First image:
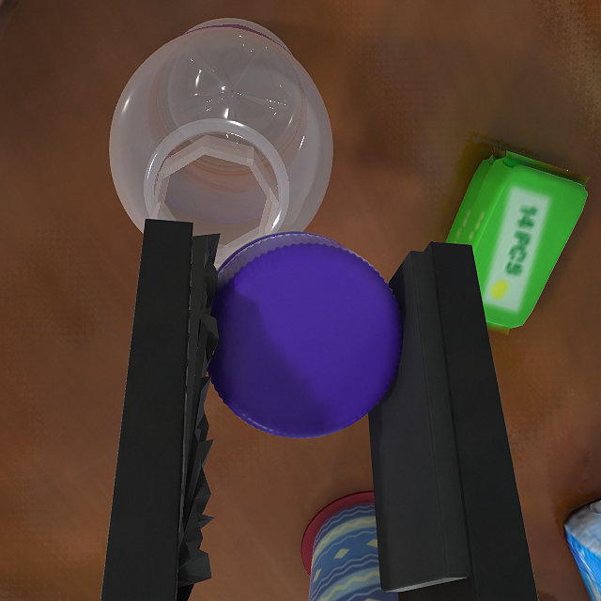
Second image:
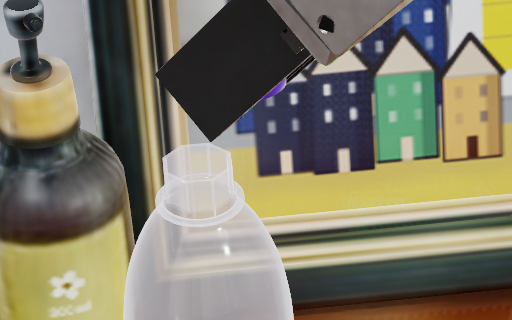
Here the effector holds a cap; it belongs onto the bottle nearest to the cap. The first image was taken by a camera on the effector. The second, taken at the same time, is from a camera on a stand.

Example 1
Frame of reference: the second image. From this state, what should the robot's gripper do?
Tilt the cap's rear end 6° right and 10° towards the camera, pivoting on its leading end. Move the cap 16.6 mm left and 6.1 mm towards the camera. Then slide it straight on.
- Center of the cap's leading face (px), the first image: (289, 319)
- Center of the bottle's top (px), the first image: (213, 211)
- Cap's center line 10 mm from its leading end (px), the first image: (300, 335)
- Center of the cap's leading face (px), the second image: (242, 88)
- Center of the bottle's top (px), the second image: (197, 162)
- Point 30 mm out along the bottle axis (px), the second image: (191, 86)
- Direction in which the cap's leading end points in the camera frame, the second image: [0.15, 0.90, 0.40]
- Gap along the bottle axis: 24.5 mm
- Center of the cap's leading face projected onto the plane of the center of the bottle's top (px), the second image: (245, 149)
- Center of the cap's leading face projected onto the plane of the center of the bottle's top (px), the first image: (282, 269)
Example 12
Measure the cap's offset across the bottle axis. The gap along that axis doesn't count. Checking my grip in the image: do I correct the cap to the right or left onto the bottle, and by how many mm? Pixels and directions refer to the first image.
Left, 13.0 mm
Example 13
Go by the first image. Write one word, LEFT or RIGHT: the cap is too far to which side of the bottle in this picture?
RIGHT
